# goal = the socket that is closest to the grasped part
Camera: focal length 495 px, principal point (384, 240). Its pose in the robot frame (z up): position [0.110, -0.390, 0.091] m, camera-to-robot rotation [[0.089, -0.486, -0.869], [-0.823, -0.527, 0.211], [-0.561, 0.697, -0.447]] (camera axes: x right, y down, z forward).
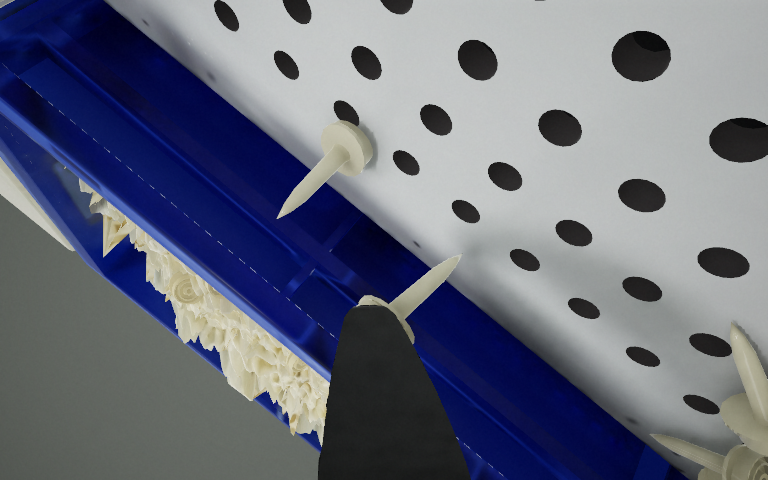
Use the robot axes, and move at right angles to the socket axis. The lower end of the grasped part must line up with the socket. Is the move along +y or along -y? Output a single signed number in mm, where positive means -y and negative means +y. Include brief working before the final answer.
Move right ≈ -6.7 mm, along [-0.10, -0.99, 0.00]
Move to the far side ≈ 0.2 mm, along [-0.99, 0.10, 0.00]
y: -6.7 × -0.99 + 0.2 × 0.1 = 6.7 mm
Answer: -6.7
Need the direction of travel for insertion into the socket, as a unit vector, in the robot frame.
[0.00, 0.00, -1.00]
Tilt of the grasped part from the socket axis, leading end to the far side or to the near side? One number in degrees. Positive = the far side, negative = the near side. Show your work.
Leading end at (463, 253)
20 mm back along its center line: (417, 293)
If it were straight, that would be at (428, 302)
The difference has a component of 0.0 px to the near side
At about 1.42 px/mm, that's 0.0 / 1.42 = 0.0 mm
Its rear end leans asin(0.0 / 20) = 0° that way
Answer: 0
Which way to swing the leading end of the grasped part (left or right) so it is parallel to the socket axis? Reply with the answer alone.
left
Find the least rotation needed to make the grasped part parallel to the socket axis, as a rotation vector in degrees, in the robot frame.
[12, -1, 0]
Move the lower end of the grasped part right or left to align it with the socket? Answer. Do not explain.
left
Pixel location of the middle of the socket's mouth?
(465, 211)
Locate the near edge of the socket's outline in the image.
(470, 203)
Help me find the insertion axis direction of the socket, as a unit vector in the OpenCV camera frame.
[0.56, -0.70, 0.45]
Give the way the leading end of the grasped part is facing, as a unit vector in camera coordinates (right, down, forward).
[0.72, -0.56, 0.41]
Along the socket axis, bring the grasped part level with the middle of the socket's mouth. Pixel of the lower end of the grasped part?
(483, 223)
